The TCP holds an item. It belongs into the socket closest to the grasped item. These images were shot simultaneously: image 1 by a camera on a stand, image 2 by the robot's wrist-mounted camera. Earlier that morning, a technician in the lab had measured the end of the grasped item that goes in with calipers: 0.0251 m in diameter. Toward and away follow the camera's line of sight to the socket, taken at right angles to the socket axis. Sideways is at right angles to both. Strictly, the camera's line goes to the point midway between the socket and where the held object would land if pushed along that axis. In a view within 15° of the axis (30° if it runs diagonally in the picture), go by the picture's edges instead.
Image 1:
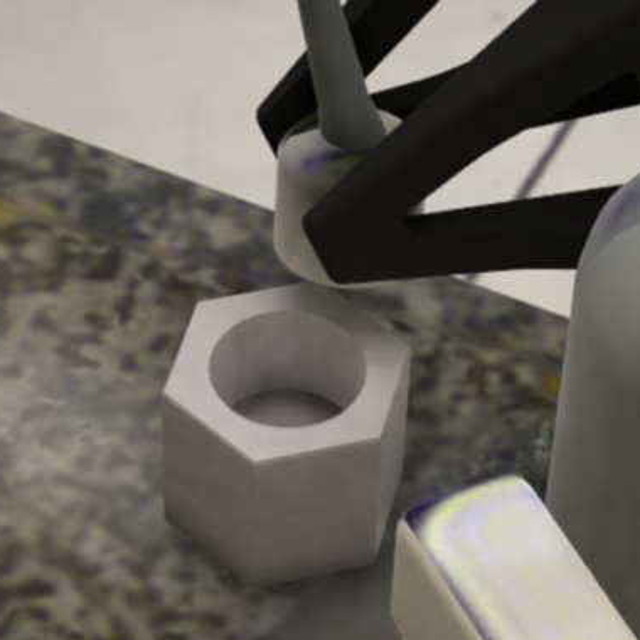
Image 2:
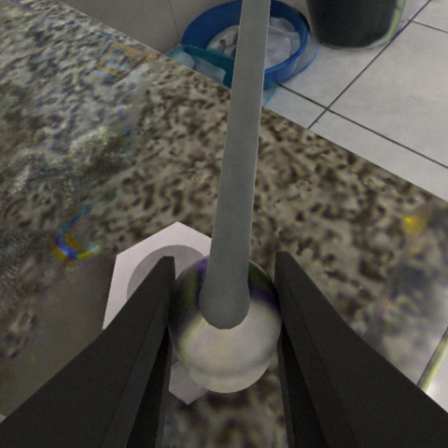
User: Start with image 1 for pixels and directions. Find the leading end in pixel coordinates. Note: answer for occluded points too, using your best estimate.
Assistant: (347,243)
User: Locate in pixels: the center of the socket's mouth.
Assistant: (287,368)
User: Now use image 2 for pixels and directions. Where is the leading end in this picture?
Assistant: (224,332)
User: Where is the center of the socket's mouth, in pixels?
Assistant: (170,287)
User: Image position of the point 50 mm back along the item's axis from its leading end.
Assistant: (225,249)
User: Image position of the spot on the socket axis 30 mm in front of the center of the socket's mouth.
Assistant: (143,236)
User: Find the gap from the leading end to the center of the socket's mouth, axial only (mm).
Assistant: 9.0 mm
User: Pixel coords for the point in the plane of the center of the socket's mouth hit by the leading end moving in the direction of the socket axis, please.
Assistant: (229,344)
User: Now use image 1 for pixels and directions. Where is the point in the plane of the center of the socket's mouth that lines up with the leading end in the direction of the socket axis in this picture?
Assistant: (345,280)
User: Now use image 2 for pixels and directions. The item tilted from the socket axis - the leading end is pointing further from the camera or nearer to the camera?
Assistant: further
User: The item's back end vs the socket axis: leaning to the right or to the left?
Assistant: right
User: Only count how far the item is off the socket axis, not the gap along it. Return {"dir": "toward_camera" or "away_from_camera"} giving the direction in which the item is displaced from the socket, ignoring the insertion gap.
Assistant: {"dir": "toward_camera"}
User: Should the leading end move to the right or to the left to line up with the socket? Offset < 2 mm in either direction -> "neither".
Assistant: left
